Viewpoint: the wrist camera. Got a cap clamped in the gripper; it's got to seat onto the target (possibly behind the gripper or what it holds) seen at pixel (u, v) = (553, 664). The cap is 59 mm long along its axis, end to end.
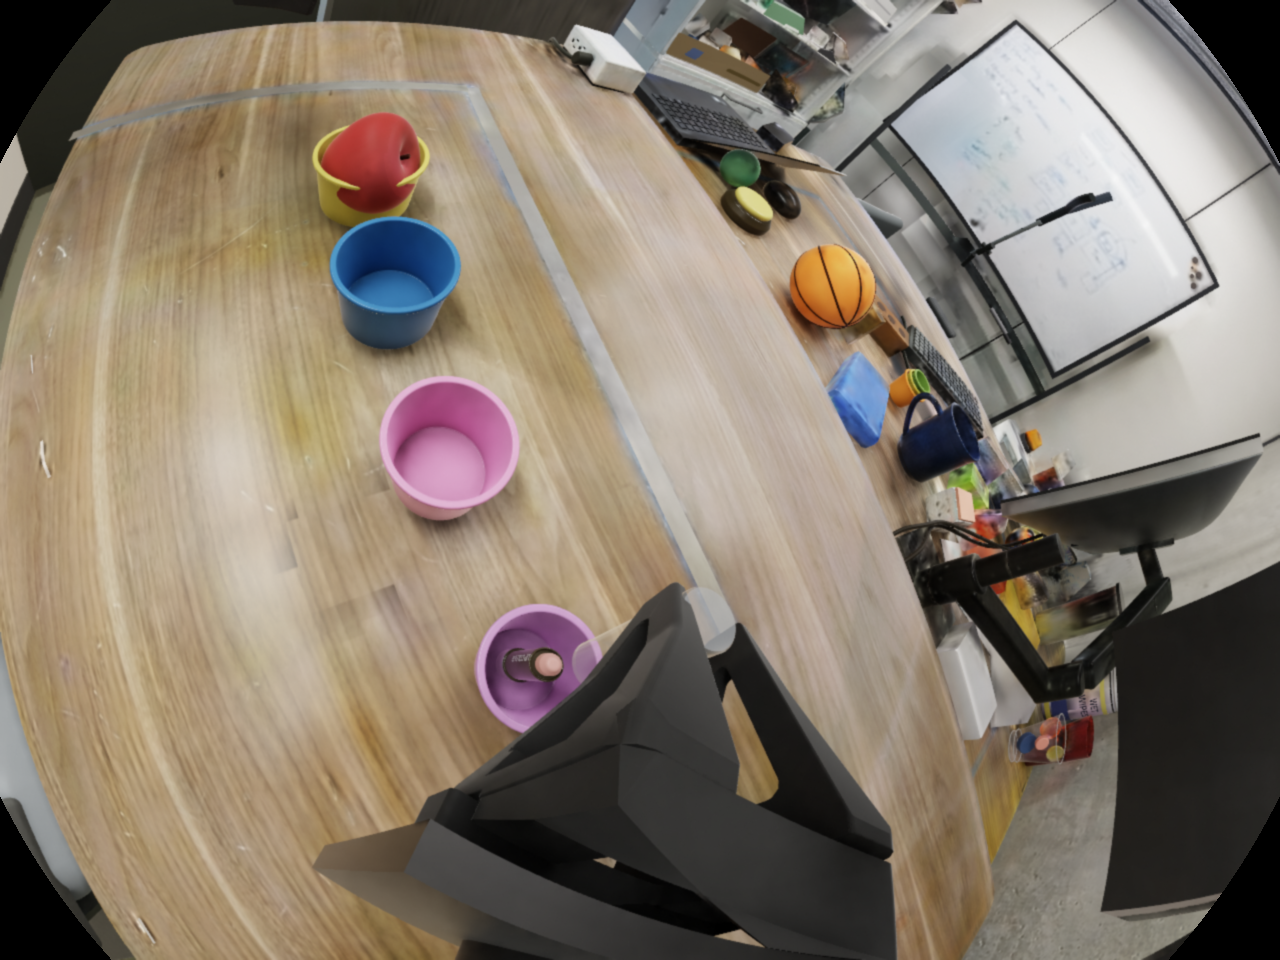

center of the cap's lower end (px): [597, 666]
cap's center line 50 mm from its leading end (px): [690, 629]
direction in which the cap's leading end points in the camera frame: [-0.57, 0.48, 0.66]
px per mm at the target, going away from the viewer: 2.3
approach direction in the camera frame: [-0.49, 0.34, 0.80]
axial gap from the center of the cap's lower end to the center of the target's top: 36 mm
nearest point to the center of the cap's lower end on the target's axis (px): [588, 663]
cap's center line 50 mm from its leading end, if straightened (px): [676, 663]
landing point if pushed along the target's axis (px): [561, 667]
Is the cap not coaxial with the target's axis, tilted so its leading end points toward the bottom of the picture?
yes
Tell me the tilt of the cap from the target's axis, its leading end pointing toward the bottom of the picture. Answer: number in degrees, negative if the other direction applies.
10
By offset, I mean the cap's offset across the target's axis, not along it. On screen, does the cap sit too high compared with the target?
No
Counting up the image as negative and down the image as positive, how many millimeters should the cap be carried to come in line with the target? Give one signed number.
-1 mm
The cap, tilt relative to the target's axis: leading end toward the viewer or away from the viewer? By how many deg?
toward, 7 deg
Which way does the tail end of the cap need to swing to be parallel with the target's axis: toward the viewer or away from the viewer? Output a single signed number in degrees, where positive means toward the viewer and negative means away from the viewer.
7
